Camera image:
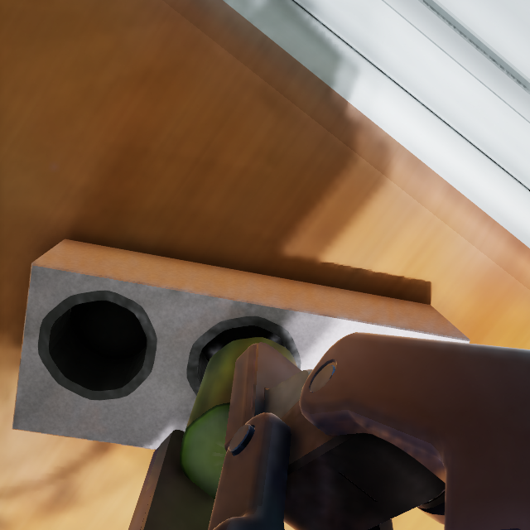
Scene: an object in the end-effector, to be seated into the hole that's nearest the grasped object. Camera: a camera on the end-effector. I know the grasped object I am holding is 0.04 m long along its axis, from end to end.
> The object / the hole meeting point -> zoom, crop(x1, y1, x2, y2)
crop(180, 260, 380, 460)
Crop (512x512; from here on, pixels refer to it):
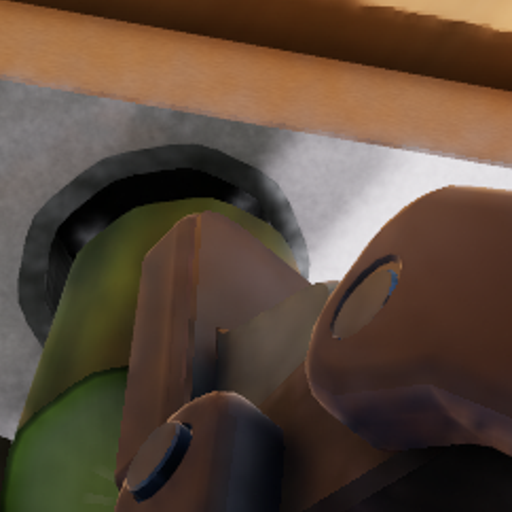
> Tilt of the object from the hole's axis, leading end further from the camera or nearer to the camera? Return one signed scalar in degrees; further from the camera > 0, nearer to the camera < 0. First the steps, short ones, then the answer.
If it were straight, the object would be seen about 25° from end-on
It's seen about 24° from end-on
Its back end leans 25 - 24 = 1° nearer to the camera, so its leading end points further from the camera
So: 1
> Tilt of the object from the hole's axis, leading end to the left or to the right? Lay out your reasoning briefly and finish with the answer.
Leading end at (187, 313)
10 mm back along its center line: (182, 353)
If it were straight, that would be at (192, 355)
The difference has a component of 9.5 px to the left
At about 9.64 px/mm, that's 9.5 / 9.64 = 1.0 mm
Its back end leans asin(1.0 / 10) = 6° that way, so its leading end points to the right
So: Right
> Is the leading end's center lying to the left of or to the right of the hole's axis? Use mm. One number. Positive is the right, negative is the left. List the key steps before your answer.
Leading end at (187, 313), hole at (167, 282)
Gap along the axis ≈ 8.8 mm
Pushed straight in, it lands at (183, 281)
Its miss has a component of 16.7 px to the right
Scale that way ≈ 8.63 px/mm
Offset = 16.7 / 8.63 = 1.9 mm
So: 1.9
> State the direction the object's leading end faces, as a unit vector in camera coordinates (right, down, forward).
[0.03, -0.22, 0.98]
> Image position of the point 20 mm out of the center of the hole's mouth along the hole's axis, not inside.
(173, 361)
